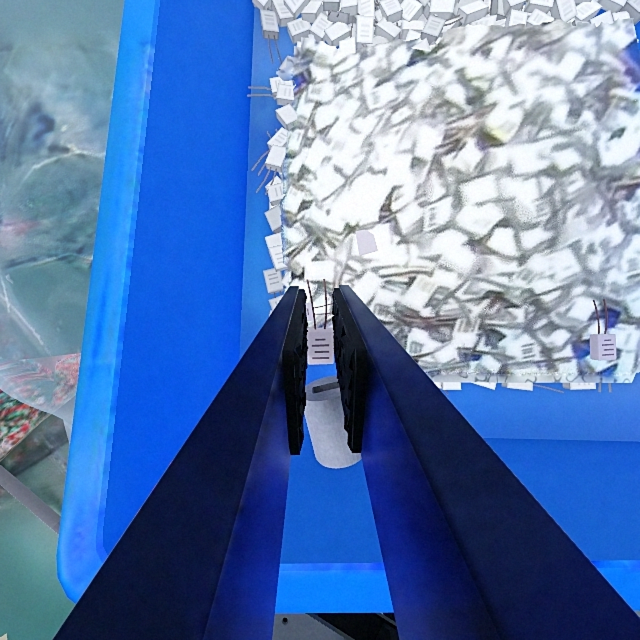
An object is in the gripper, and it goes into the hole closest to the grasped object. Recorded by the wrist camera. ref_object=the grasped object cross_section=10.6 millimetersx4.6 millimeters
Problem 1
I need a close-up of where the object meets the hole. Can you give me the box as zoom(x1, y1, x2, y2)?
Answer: zoom(240, 280, 400, 440)
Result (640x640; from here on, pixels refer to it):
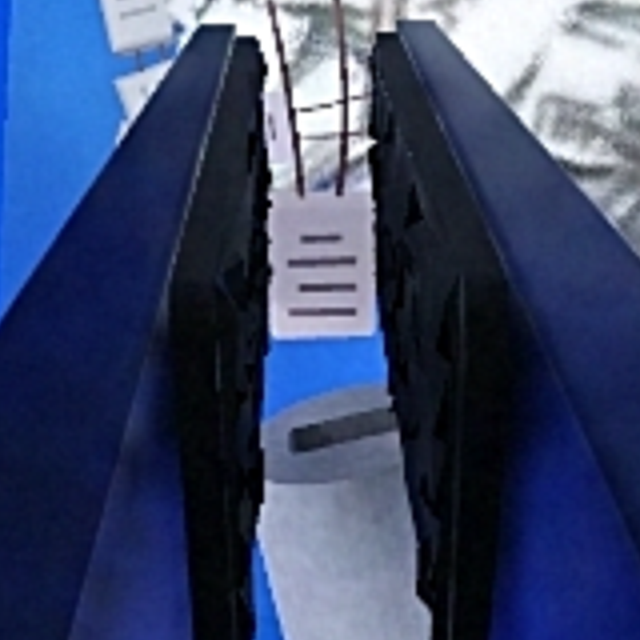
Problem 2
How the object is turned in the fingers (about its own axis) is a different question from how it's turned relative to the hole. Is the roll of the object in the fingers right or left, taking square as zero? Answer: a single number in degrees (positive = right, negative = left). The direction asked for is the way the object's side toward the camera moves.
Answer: 0.1
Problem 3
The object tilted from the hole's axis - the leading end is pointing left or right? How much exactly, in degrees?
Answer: Left, 11.0 degrees
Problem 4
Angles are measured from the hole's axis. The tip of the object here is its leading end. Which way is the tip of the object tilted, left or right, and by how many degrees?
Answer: Left, 11.0 degrees
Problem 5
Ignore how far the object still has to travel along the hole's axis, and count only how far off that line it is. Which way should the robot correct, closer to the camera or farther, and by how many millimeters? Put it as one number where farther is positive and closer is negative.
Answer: +1.7 mm
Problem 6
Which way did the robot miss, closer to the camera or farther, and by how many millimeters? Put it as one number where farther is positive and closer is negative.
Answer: -1.7 mm
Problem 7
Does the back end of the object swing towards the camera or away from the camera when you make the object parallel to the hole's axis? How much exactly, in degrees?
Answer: Away, 14.3 degrees
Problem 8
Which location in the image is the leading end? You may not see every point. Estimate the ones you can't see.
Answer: (322, 328)
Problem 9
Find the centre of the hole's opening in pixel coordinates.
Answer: (347, 428)
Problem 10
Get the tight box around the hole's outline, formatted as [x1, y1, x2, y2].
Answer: [288, 402, 409, 456]
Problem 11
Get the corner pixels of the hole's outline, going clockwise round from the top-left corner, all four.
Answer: (289, 429), (402, 402), (409, 427), (288, 456)
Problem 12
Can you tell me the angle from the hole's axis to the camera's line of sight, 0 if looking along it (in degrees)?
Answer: 67.0 degrees
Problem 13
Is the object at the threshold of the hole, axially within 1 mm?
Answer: No
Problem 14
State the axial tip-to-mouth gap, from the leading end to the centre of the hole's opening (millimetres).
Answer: 11.9 mm
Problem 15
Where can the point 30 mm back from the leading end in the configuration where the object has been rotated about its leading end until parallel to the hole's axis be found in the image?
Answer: (253, 43)
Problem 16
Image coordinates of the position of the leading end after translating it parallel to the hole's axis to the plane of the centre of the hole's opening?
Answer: (348, 434)
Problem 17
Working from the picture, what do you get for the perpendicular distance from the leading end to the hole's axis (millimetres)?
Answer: 1.7 mm
